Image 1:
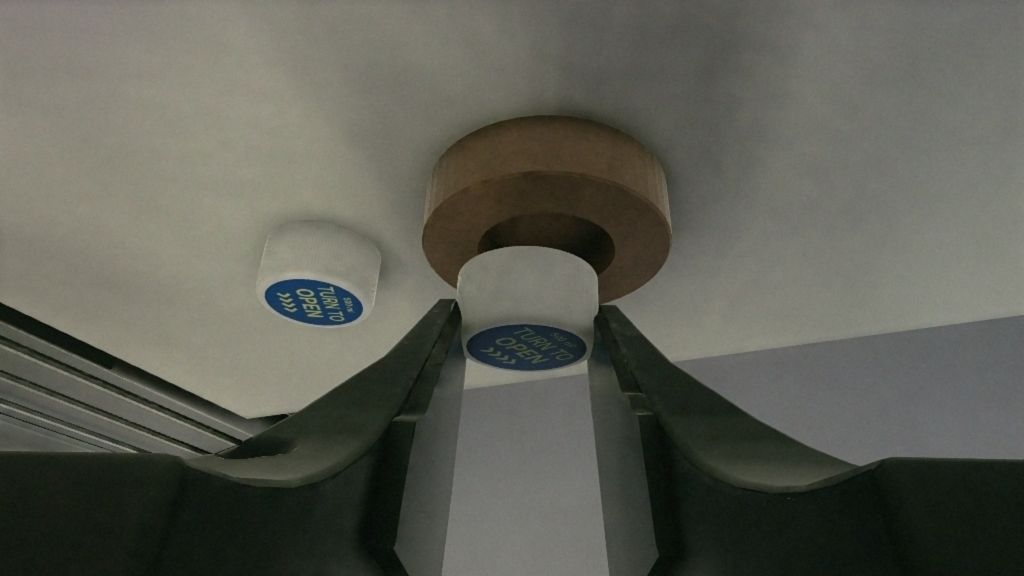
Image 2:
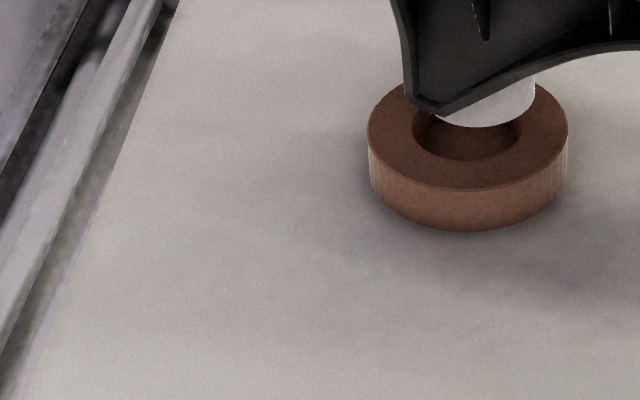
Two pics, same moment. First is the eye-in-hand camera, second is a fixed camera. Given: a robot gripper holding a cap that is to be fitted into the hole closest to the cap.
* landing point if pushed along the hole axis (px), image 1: [528, 247]
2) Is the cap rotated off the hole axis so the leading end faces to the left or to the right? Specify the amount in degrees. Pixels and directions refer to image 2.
2° right
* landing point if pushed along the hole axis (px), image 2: [480, 119]
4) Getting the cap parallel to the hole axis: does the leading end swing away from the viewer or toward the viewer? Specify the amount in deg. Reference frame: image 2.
1° away
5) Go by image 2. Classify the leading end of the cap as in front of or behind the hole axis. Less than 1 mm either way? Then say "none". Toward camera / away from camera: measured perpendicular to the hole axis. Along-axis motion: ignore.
behind
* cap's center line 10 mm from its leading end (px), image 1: [526, 323]
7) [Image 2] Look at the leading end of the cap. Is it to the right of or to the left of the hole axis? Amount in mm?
3.9 mm right
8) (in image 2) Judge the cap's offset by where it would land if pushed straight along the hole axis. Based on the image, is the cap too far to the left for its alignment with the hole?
No
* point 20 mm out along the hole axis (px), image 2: [465, 67]
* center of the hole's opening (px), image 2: [466, 125]
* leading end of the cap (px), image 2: [480, 94]
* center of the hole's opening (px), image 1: [545, 253]
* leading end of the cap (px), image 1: [527, 281]
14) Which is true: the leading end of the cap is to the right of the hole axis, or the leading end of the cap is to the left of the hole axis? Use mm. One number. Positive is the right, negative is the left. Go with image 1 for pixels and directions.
-4.0
